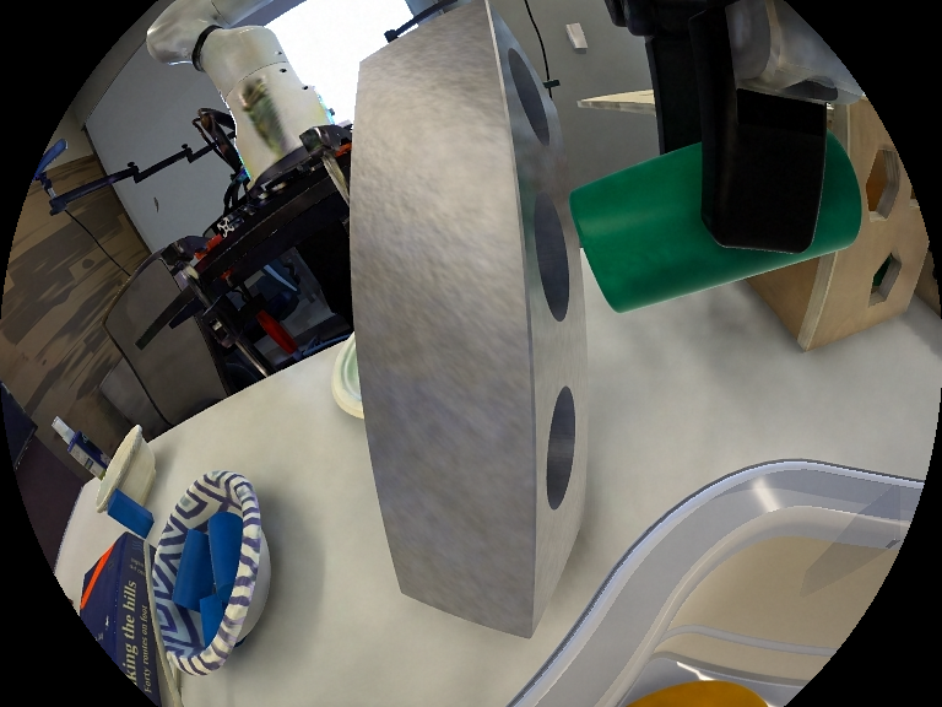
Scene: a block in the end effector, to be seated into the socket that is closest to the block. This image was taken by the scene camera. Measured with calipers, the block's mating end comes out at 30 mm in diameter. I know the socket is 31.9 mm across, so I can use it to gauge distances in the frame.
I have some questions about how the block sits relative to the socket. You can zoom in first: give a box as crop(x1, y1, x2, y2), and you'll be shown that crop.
crop(470, 120, 780, 430)
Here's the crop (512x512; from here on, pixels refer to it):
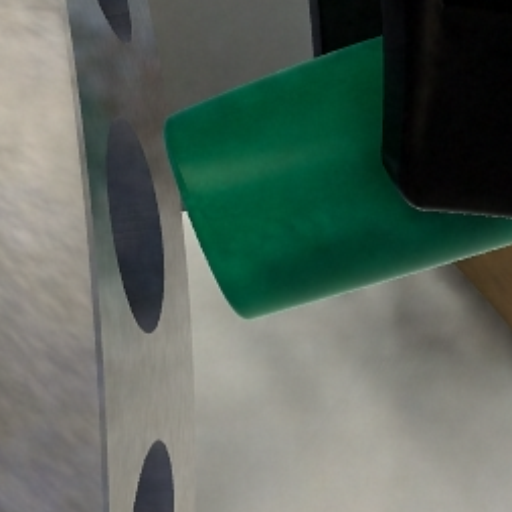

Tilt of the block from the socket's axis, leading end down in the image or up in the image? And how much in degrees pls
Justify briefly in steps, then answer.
Leading end at (208, 218)
20 mm back along its center line: (343, 170)
If it were straight, that would be at (351, 208)
The difference has a component of 38.3 px up in the image
At about 7.67 px/mm, that's 38.3 / 7.67 = 5.0 mm
Its rear end leans asin(5.0 / 20) = 14° that way, so its leading end points down in the image
=> Down, 14 deg

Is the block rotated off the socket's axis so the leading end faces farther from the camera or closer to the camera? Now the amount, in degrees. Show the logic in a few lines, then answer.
If it were straight, the block would be seen about 84° from end-on
It's seen about 81° from end-on
Its rear end leans 84 - 81 = 3° closer to the camera, so its leading end points farther from the camera
=> Farther, 3 deg

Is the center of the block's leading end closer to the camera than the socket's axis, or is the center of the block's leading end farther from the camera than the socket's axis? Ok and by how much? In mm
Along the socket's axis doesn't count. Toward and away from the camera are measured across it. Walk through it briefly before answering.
Leading end at (208, 218), socket at (140, 224)
Gap along the axis ≈ 10.3 mm
Pushed straight in, it lands at (137, 225)
Its miss has a component of 3.5 px closer to the camera
Scale that way ≈ 1.55 px/mm
Offset = 3.5 / 1.55 = 2.3 mm
=> Closer, 2.3 mm
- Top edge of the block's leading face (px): (166, 119)
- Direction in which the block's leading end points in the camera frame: [-0.78, 0.24, 0.59]
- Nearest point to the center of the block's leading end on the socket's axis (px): (210, 216)
